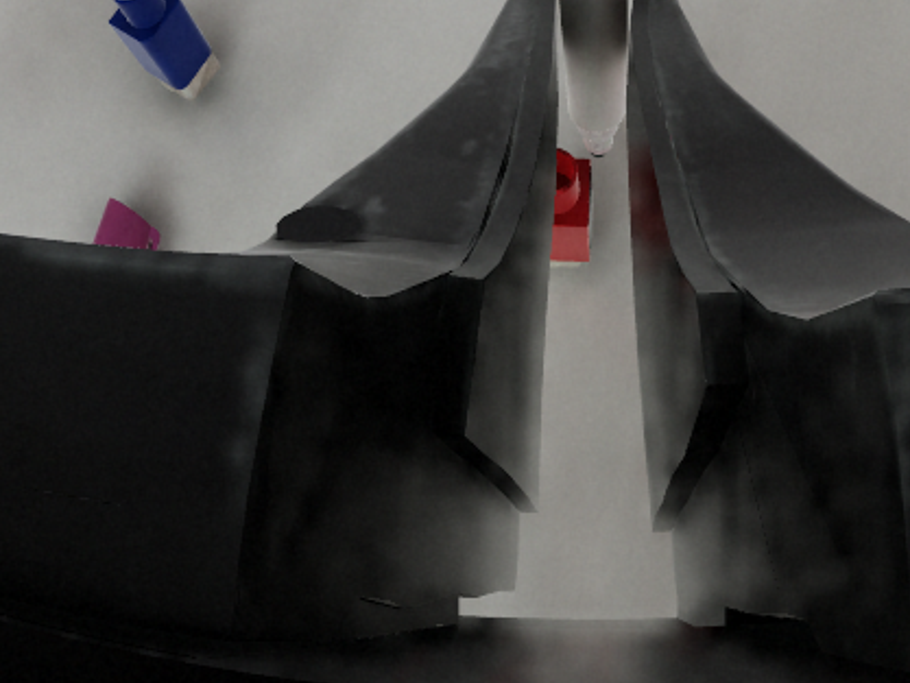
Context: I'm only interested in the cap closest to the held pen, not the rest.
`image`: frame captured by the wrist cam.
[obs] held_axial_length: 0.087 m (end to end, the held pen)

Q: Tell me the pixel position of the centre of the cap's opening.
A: [551, 170]
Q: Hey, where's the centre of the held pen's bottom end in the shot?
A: [598, 152]
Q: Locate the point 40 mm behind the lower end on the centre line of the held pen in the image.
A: [594, 20]
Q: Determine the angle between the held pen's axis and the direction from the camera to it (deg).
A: 27°
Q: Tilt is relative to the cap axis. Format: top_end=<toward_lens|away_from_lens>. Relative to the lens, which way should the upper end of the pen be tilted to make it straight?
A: top_end=toward_lens
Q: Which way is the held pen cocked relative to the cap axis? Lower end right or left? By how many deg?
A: 0°
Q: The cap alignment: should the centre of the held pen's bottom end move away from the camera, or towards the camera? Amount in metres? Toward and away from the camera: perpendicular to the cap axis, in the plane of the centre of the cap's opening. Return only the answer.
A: Towards, 0.0023 m
